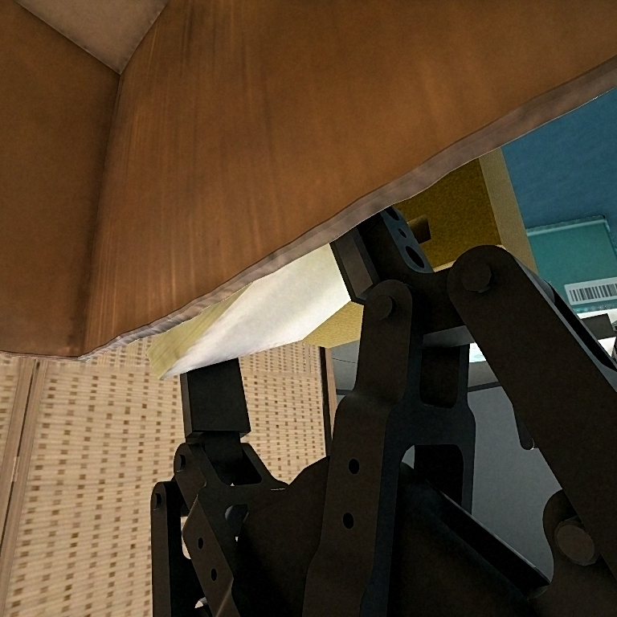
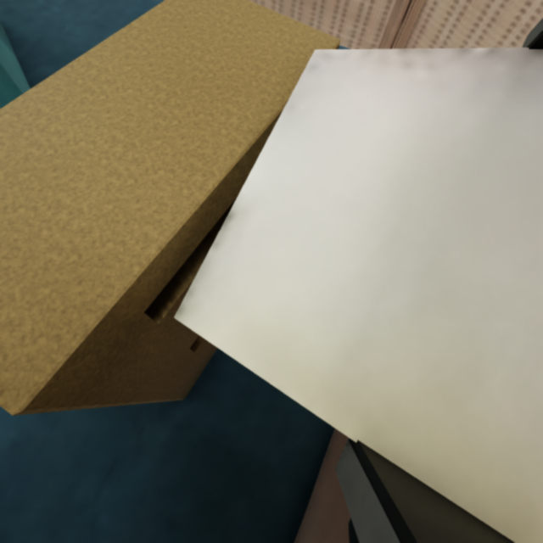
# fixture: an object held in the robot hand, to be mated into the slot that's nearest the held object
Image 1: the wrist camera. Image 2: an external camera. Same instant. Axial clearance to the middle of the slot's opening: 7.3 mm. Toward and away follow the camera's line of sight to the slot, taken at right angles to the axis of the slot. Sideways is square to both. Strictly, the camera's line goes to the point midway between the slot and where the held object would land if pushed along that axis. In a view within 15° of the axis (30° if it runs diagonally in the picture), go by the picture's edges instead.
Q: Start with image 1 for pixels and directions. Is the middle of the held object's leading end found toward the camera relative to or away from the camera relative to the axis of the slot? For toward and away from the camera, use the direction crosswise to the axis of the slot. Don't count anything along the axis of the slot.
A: toward
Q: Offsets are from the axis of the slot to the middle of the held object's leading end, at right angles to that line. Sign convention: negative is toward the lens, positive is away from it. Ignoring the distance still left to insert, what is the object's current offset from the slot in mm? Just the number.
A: -9.7
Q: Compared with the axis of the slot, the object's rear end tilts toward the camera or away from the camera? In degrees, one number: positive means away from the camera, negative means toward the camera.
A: -14
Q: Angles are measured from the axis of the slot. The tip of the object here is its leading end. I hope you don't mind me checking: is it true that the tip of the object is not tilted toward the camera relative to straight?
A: Yes
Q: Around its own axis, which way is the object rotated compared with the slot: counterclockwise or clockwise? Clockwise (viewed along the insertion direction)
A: counterclockwise
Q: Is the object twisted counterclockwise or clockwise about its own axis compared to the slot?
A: counterclockwise
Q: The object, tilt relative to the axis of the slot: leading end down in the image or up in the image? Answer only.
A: up
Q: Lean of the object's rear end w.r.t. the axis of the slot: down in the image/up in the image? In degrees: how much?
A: down, 14°
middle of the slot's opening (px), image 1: (355, 258)
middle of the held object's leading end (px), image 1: (347, 287)
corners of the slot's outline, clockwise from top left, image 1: (297, 273), (426, 213), (431, 239), (298, 295)
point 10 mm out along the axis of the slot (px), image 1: (342, 251)
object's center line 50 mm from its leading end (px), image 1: (271, 294)
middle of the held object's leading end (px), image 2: (257, 188)
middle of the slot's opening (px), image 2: (233, 215)
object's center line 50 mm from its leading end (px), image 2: (494, 256)
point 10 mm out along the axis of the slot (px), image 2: (261, 231)
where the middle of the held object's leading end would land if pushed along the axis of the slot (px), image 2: (232, 175)
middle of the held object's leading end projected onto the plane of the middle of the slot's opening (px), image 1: (357, 291)
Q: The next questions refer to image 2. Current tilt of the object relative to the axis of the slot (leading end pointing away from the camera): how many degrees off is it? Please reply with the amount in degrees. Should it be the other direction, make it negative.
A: 18
